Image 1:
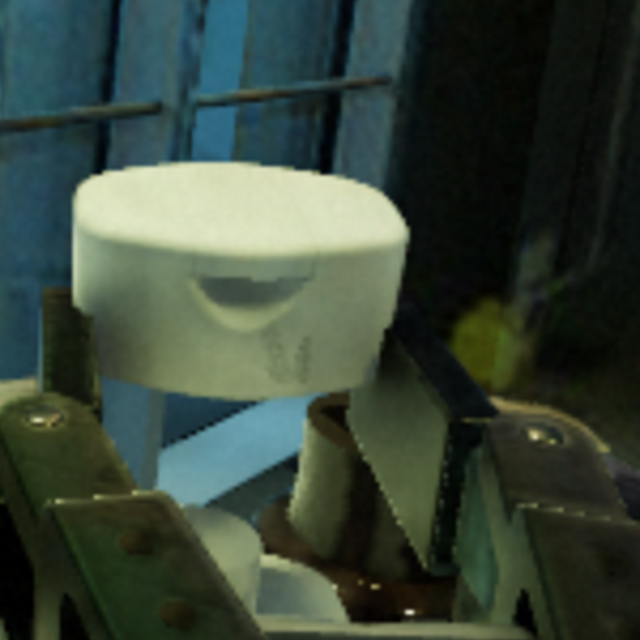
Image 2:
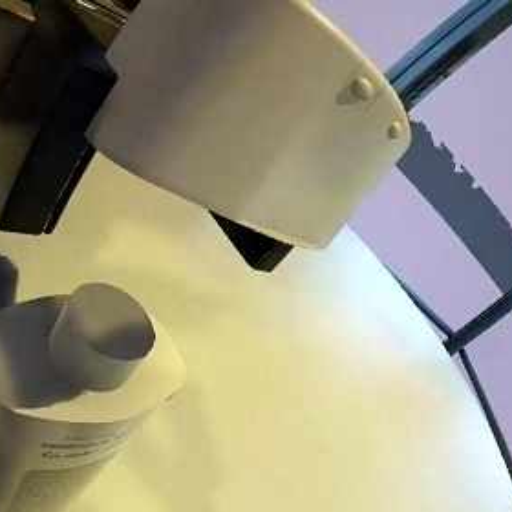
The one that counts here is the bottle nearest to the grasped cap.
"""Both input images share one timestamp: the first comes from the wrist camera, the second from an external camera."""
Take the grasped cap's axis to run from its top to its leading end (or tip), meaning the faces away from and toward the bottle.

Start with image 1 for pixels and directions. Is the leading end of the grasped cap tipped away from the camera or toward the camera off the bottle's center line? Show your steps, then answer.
If it were straight, the grasped cap would be seen about 69° from end-on
It's seen about 59° from end-on
Its top leans 69 - 59 = 10° toward the camera, so its leading end points away from the camera
Answer: away
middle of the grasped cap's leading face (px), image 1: (223, 341)
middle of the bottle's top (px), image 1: (203, 534)
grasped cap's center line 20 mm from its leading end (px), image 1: (236, 222)
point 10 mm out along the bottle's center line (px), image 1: (209, 476)
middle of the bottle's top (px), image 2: (113, 319)
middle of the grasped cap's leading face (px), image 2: (218, 183)
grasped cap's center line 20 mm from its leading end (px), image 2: (302, 70)
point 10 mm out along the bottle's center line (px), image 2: (139, 282)
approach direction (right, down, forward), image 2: [-0.69, 0.58, 0.45]
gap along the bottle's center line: 32.0 mm
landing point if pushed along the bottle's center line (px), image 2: (113, 321)
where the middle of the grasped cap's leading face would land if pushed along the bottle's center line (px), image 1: (203, 533)
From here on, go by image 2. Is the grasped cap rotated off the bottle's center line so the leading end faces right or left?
right
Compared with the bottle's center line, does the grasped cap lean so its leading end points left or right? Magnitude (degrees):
right, 6°
